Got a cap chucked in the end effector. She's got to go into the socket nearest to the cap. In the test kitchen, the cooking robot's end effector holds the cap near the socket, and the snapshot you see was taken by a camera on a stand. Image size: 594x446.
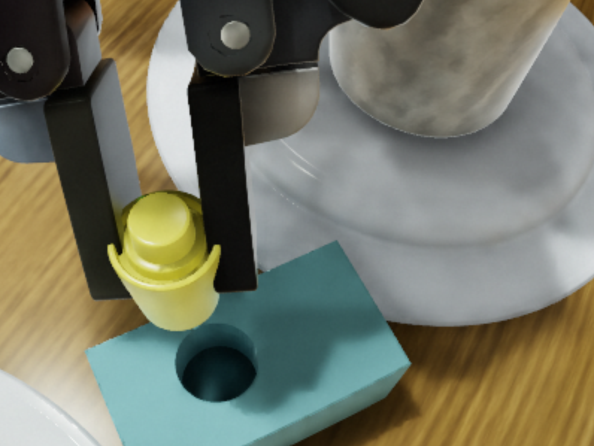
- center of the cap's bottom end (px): [178, 293]
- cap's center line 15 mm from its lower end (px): [168, 256]
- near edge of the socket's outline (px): [225, 401]
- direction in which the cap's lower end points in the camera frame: [0.07, 0.48, 0.87]
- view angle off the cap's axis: 25°
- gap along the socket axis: 28 mm
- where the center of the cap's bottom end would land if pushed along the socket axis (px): [191, 342]
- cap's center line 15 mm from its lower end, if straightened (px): [170, 257]

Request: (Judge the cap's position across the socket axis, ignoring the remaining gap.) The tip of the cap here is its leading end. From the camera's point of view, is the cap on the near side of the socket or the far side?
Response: The far side.

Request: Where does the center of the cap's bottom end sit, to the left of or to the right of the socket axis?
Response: left

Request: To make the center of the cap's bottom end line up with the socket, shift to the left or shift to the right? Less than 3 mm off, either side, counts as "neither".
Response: right
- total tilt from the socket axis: 1°
